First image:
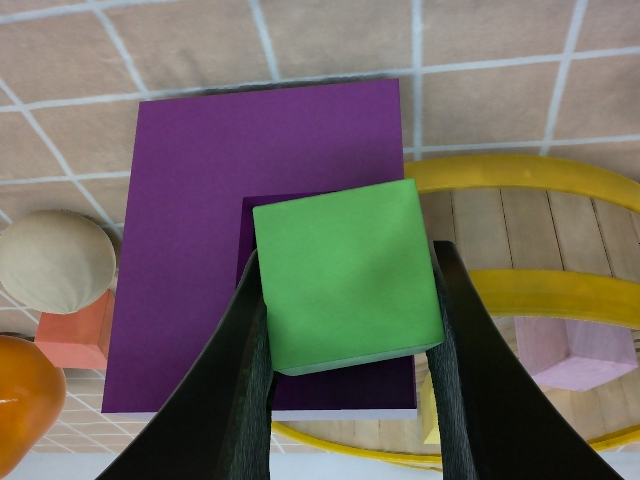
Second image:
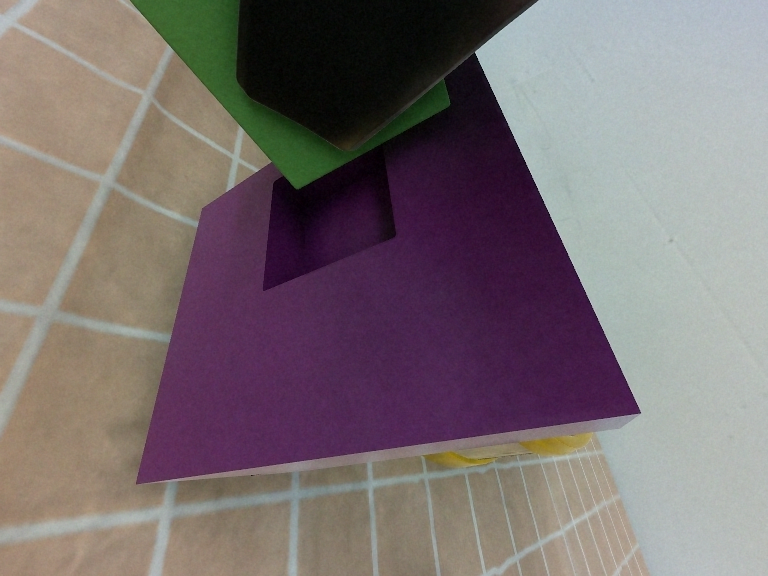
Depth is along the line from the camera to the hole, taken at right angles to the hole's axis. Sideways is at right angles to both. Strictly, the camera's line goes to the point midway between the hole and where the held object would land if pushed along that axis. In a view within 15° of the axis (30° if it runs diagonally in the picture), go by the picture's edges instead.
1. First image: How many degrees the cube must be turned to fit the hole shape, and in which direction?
9° clockwise
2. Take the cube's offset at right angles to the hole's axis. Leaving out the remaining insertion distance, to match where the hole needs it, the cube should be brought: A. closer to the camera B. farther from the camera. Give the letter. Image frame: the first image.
B
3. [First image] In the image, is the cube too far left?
No
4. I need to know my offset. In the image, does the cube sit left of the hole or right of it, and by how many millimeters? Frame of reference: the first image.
Right of it, 6.1 mm
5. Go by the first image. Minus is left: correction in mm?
-6.1 mm
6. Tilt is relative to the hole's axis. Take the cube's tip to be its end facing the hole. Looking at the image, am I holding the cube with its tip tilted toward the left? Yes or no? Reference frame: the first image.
Yes
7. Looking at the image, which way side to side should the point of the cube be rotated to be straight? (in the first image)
Right
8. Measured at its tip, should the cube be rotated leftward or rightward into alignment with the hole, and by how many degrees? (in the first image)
Rightward, 2°
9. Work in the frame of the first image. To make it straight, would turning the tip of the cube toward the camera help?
Yes
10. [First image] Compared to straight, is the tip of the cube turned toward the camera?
No
